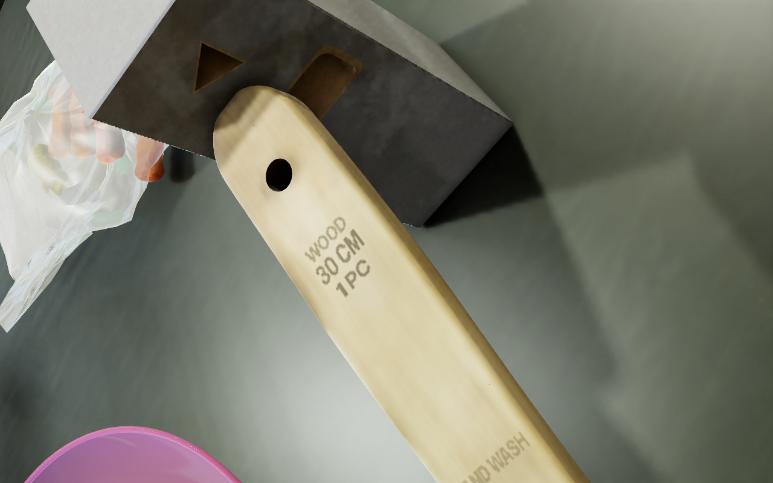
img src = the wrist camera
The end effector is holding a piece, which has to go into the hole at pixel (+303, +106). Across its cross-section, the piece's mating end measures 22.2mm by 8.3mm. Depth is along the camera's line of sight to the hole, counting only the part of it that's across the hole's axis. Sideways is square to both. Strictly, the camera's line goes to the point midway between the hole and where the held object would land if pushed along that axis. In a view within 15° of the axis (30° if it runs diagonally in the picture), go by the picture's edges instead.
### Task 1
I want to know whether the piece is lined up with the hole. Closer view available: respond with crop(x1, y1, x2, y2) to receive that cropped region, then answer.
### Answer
crop(20, 13, 490, 483)
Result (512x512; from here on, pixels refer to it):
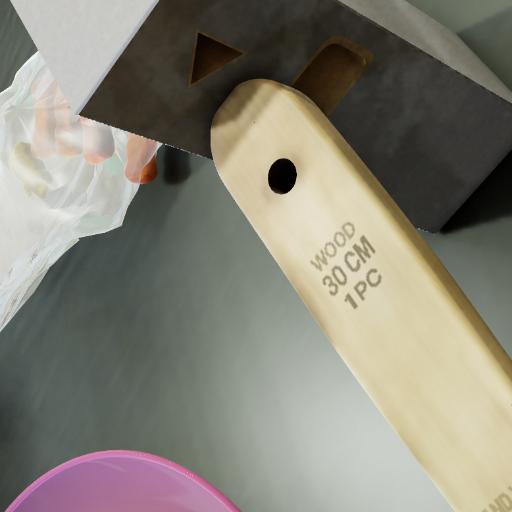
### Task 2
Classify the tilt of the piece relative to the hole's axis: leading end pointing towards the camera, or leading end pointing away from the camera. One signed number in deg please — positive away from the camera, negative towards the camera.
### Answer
-5
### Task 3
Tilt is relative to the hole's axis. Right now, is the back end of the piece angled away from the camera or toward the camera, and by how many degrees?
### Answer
Away from the camera, 5 degrees
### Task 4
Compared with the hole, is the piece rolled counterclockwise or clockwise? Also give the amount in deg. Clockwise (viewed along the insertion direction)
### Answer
counterclockwise, 1 degree
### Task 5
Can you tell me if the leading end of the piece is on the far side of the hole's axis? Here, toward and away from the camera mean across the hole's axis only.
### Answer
no
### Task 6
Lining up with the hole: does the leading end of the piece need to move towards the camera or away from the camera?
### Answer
away
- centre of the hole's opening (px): (309, 101)
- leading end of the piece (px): (237, 101)
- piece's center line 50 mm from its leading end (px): (377, 298)
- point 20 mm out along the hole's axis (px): (357, 163)
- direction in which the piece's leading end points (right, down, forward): [-0.54, -0.72, 0.44]
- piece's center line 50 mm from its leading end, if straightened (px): (370, 287)
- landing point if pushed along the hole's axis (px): (229, 90)
